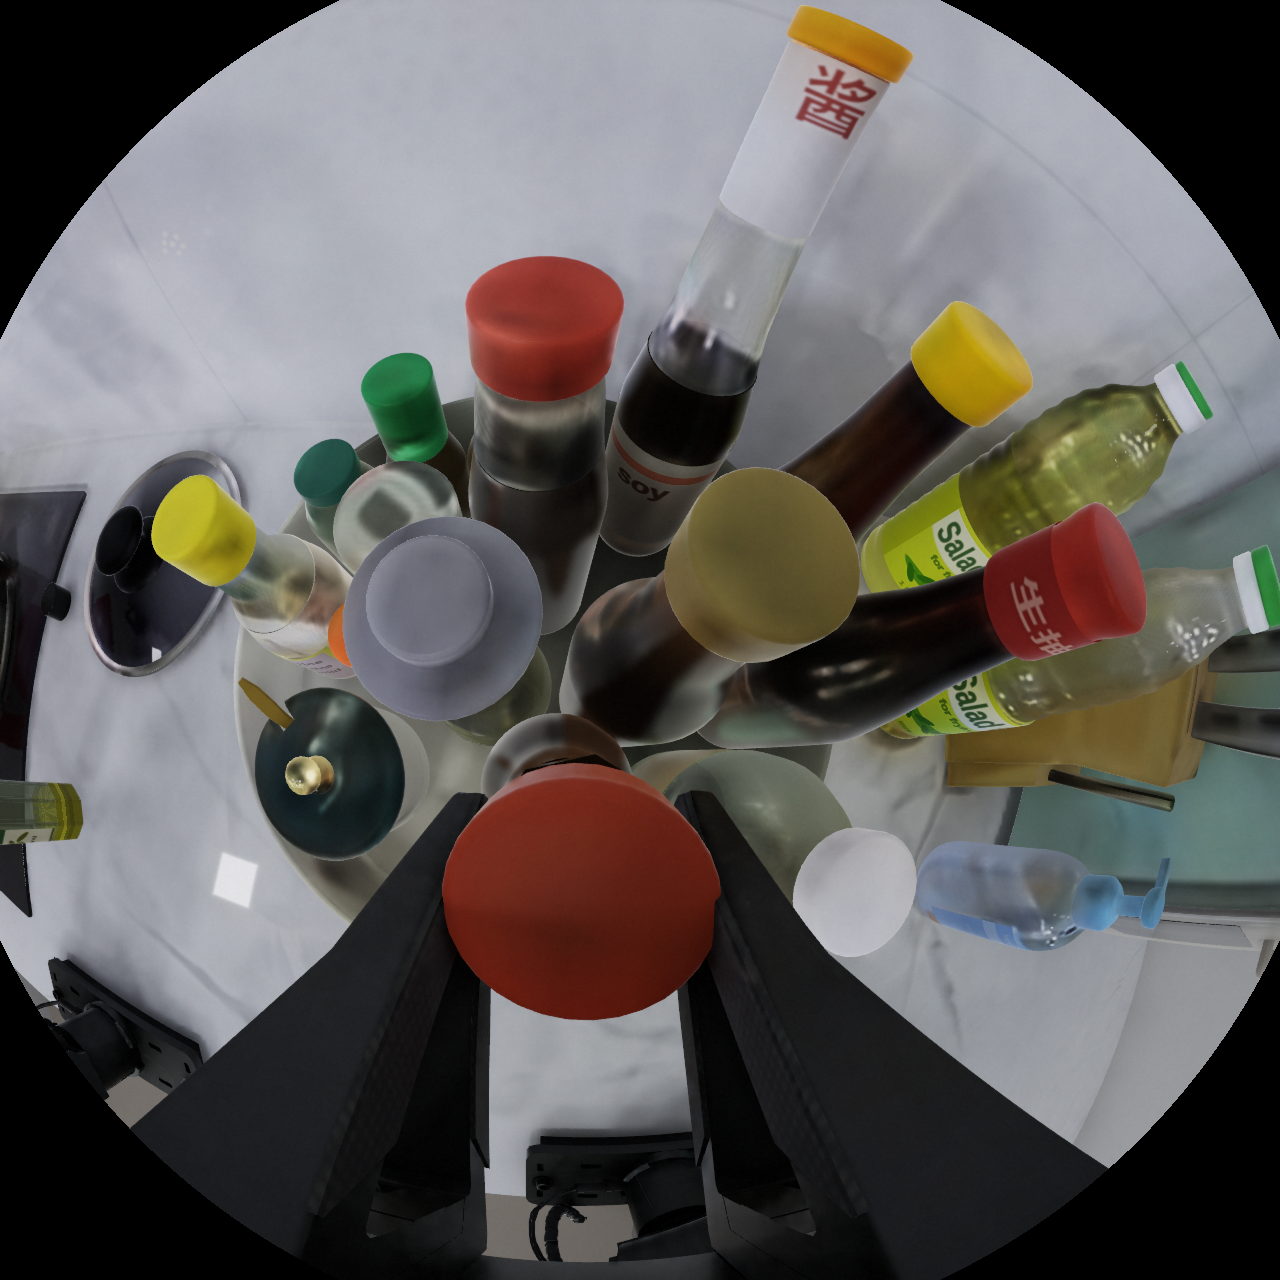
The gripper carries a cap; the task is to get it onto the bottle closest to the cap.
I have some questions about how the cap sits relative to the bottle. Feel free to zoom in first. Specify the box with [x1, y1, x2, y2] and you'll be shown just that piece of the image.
[470, 650, 900, 1080]
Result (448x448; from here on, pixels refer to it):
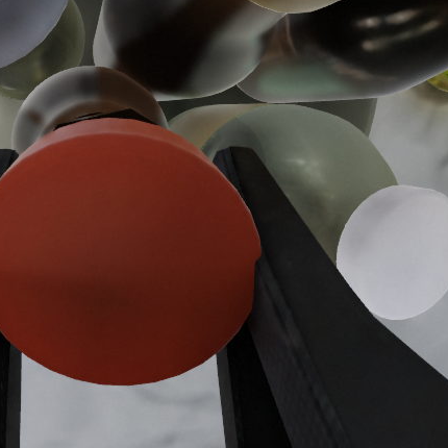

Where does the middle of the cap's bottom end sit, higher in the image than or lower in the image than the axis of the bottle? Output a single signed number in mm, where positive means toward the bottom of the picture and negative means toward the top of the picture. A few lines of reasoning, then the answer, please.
Leading end at [116, 231], bottle at [115, 204]
Gap along the axis ≈ 2.0 mm
Pushed straight on, it lands at [115, 227]
Its miss has a component of 23.3 px toward the bottom of the picture
Scale that way ≈ 7.36 px/mm
Offset = 23.3 / 7.36 = 3.2 mm
=> 3.2

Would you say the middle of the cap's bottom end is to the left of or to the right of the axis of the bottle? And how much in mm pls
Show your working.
Leading end at [116, 231], bottle at [115, 204]
Gap along the axis ≈ 2.0 mm
Pushed straight on, it lands at [115, 227]
Its miss has a component of 0.7 px left
Scale that way ≈ 7.75 px/mm
Offset = 0.7 / 7.75 = 0.1 mm
=> 0.1 mm left

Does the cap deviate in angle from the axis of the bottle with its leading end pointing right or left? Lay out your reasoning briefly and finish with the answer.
Leading end at [116, 231]
10 mm back along its center line: [117, 263]
If it were straight, that would be at [123, 252]
The difference has a component of 6.1 px left
At about 9.38 px/mm, that's 6.1 / 9.38 = 0.7 mm
Its tail end leans asin(0.7 / 10) = 4° that way, so its leading end points right
=> right

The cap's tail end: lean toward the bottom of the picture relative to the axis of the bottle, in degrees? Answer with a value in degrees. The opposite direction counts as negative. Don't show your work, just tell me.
7

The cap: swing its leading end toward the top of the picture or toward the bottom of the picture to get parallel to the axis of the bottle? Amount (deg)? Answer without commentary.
7° down
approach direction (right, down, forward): [-0.19, 0.23, 0.95]
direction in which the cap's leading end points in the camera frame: [-0.13, 0.11, 0.99]
